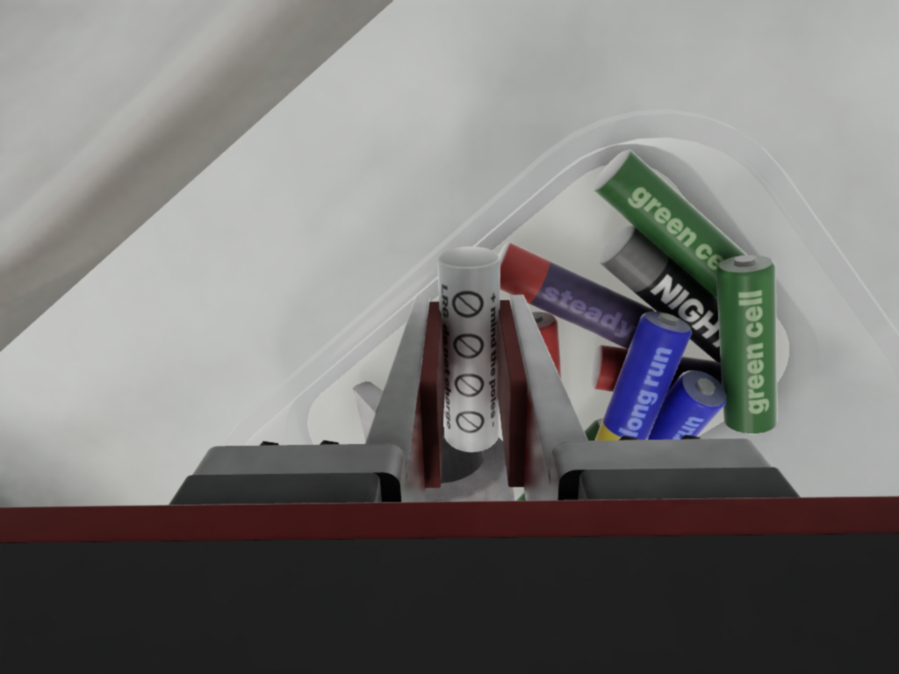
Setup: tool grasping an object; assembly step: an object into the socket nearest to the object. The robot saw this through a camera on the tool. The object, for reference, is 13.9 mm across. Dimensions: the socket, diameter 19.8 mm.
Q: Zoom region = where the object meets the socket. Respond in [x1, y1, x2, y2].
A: [290, 270, 580, 560]
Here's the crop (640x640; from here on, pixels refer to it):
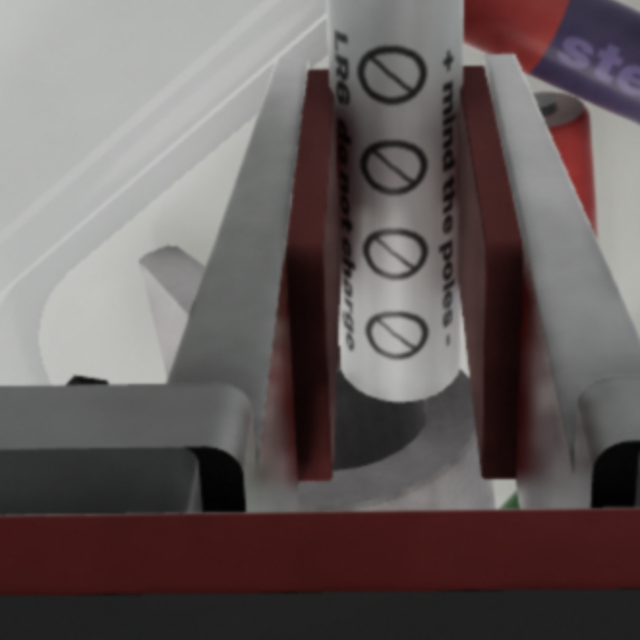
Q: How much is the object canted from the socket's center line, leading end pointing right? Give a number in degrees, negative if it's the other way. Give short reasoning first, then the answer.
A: Leading end at [401, 378]
30 mm back along its center line: [396, 147]
If it were straight, that would be at [364, 146]
The difference has a component of 31.6 px right
At about 9.29 px/mm, that's 31.6 / 9.29 = 3.4 mm
Its tail end leans asin(3.4 / 30) = 7° that way, so its leading end points left
Answer: -7
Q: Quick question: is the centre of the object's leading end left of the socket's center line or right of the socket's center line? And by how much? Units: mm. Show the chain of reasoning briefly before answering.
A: Leading end at [401, 378], socket at [345, 417]
Gap along the axis ≈ 4.5 mm
Pushed straight in, it lands at [406, 410]
Its miss has a component of 60.6 px right
Scale that way ≈ 8.43 px/mm
Offset = 60.6 / 8.43 = 7.2 mm
Answer: right, 7.2 mm
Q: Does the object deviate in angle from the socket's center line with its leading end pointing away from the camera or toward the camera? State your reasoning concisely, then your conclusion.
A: If it were straight, the object would be seen about 56° from end-on
It's seen about 54° from end-on
Its tail end leans 56 - 54 = 2° toward the camera, so its leading end points away from the camera
Answer: away
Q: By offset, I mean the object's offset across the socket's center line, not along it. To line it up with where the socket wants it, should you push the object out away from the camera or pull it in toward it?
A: Push out
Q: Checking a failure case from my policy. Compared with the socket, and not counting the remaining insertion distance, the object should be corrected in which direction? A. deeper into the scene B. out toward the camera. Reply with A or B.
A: A
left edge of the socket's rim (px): [262, 431]
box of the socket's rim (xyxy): [263, 369, 428, 470]
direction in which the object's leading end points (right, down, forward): [0.03, 0.90, 0.44]
